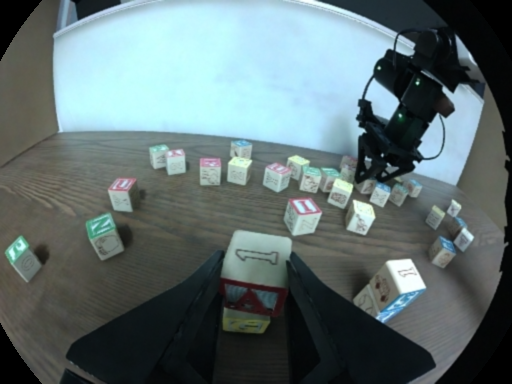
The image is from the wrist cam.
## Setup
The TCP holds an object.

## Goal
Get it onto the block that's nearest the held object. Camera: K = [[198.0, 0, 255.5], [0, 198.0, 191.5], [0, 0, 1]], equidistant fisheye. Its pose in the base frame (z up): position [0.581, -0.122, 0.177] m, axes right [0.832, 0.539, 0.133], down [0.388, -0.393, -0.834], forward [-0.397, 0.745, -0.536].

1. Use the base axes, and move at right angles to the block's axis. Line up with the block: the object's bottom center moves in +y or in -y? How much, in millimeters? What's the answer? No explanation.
3.6 mm +y
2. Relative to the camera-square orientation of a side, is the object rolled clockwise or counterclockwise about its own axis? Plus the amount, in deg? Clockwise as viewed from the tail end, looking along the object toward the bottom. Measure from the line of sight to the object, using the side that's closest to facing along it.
5 degrees clockwise
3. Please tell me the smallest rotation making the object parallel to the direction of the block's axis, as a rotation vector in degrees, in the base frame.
[-1, 4, 0]
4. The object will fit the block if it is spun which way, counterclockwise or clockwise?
counterclockwise
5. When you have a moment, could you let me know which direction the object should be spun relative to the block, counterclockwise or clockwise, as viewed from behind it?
Counterclockwise
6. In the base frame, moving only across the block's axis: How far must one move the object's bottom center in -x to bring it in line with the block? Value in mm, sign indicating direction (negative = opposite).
4.2
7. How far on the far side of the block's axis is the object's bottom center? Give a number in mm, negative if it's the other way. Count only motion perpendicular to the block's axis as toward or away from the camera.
-4.9
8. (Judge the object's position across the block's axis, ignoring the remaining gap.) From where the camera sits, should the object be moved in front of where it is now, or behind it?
behind
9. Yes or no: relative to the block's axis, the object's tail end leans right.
no
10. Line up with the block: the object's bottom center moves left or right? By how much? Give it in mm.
2.5 mm left
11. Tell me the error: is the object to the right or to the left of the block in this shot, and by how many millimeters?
To the right, 2.5 millimeters
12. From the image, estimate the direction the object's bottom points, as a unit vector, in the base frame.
[0.07, 0.02, -1.00]
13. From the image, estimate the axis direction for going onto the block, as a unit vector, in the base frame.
[0.00, 0.00, -1.00]
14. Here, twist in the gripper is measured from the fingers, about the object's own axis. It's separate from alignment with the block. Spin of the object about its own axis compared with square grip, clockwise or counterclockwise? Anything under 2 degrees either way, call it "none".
clockwise
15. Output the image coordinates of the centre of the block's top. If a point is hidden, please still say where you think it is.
(247, 299)
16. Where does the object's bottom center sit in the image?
(254, 289)
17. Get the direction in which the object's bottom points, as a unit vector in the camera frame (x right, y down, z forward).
[-0.06, 0.85, 0.52]
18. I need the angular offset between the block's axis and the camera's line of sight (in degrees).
27
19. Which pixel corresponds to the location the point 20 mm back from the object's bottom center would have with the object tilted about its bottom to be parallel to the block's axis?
(259, 269)
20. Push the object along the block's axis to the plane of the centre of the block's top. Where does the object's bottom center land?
(249, 306)
